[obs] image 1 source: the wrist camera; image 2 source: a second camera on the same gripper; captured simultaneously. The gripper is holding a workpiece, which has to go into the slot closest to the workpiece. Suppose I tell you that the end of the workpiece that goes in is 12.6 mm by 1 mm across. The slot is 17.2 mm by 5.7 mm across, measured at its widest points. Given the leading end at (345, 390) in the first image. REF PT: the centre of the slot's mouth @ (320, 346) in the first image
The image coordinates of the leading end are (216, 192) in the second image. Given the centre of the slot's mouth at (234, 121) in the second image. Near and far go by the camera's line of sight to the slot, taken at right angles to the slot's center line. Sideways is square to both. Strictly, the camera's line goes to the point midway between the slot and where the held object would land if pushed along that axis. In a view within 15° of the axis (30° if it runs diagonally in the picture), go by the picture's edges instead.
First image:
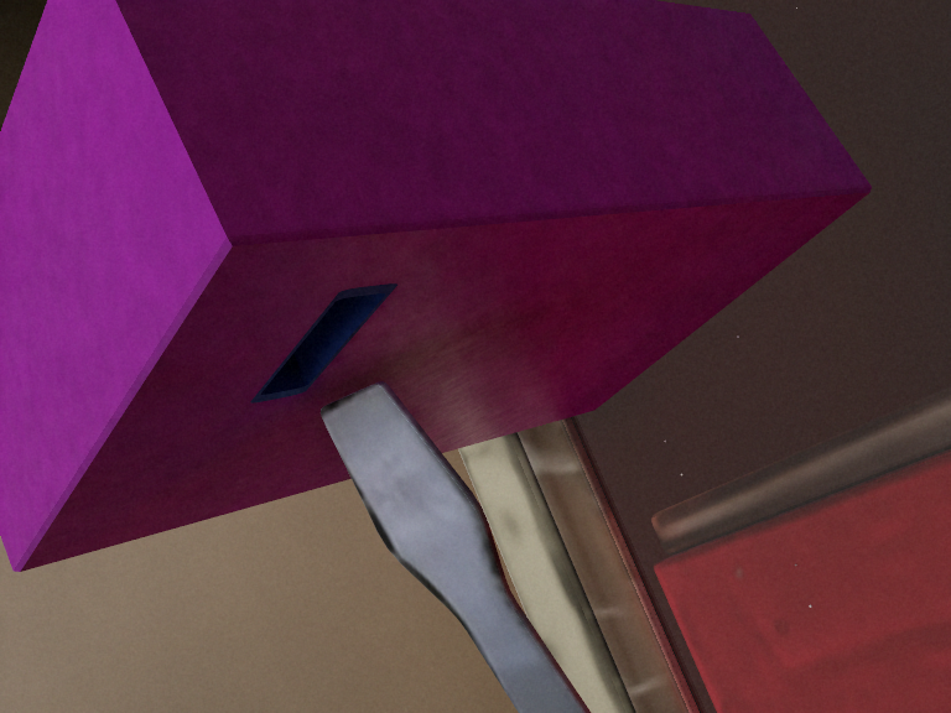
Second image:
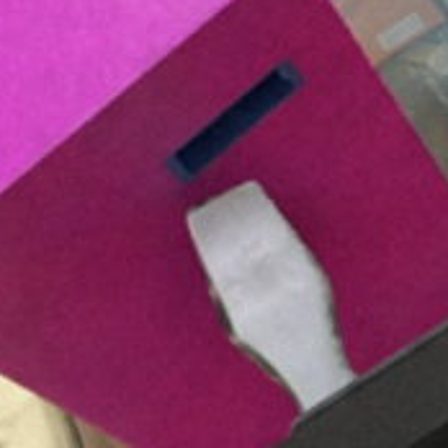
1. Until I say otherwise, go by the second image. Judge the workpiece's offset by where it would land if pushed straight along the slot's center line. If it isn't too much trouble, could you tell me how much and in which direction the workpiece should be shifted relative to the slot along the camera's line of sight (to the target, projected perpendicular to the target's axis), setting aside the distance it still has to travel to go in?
7 mm toward the camera

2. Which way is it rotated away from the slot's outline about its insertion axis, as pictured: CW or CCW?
CW

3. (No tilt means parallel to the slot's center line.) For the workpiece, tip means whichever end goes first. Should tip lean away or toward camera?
away

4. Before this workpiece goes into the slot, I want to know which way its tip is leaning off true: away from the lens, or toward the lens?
Toward the lens
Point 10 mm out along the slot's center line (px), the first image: (365, 438)
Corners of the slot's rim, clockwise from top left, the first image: (337, 298), (387, 292), (306, 386), (258, 396)
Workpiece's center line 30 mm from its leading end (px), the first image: (505, 635)
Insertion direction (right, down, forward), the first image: [-0.45, -0.84, 0.29]
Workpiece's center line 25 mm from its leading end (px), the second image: (313, 364)
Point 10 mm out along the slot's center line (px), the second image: (276, 172)
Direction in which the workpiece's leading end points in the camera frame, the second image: [-0.50, -0.77, 0.40]
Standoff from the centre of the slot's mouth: 2 mm
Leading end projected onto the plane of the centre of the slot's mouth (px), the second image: (209, 183)
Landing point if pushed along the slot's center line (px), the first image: (338, 376)
